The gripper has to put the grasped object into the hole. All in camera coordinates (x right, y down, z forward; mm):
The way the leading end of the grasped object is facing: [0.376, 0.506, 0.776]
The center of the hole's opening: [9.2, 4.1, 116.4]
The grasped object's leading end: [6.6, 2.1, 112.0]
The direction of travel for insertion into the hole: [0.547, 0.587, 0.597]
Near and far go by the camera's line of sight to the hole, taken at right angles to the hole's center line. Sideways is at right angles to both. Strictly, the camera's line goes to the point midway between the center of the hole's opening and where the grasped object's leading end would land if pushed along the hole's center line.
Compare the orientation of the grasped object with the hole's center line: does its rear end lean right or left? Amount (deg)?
Right, 5 deg
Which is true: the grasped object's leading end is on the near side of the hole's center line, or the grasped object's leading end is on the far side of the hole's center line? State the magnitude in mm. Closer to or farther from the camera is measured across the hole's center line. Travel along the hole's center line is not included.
Near side, 1.6 mm
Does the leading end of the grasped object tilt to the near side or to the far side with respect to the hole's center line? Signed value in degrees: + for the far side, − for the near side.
14
